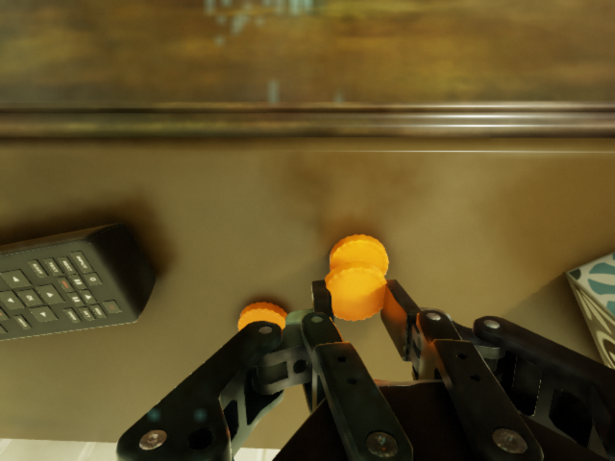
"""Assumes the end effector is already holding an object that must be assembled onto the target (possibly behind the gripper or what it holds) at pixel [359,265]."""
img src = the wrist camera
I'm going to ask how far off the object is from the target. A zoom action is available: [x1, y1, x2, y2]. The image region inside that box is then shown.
[290, 220, 410, 340]
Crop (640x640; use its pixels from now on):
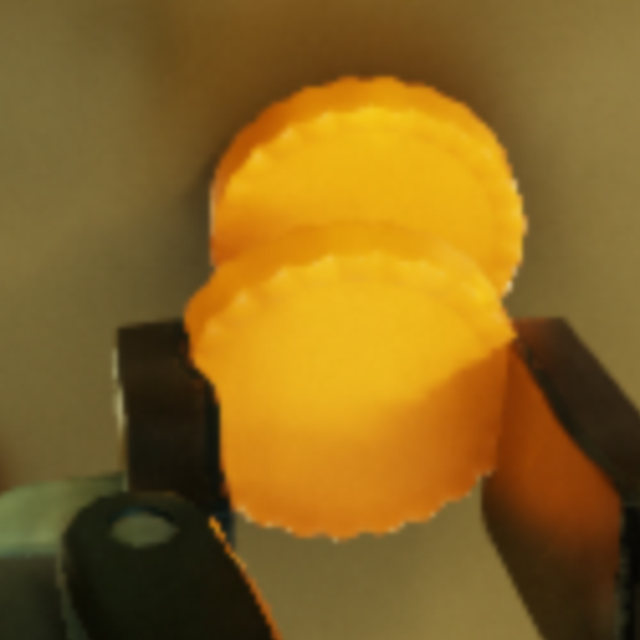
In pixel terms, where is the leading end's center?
(339, 360)
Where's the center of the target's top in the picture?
(366, 243)
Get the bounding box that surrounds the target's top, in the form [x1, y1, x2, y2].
[213, 109, 525, 366]
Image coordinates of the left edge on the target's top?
(211, 263)
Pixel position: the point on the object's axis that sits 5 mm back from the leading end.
(347, 393)
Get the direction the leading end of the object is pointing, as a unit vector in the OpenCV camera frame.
[-0.03, -0.45, 0.89]
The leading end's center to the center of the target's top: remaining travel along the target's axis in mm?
17.9 mm
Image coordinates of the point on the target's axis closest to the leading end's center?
(384, 354)
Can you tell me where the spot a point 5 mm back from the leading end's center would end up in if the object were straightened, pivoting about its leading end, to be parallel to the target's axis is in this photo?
(343, 395)
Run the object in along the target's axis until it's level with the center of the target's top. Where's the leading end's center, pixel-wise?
(325, 249)
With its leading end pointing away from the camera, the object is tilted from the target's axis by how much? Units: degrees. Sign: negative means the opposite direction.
2
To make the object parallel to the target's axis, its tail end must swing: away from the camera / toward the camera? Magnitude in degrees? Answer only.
away, 2 degrees
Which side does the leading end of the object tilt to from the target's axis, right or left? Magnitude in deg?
left, 4 degrees
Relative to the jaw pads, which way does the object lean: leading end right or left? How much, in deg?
0 degrees
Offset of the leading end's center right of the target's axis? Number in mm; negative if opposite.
-4.3
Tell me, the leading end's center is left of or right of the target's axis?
left
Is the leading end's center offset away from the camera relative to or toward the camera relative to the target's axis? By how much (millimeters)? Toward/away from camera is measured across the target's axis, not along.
away, 0.1 mm
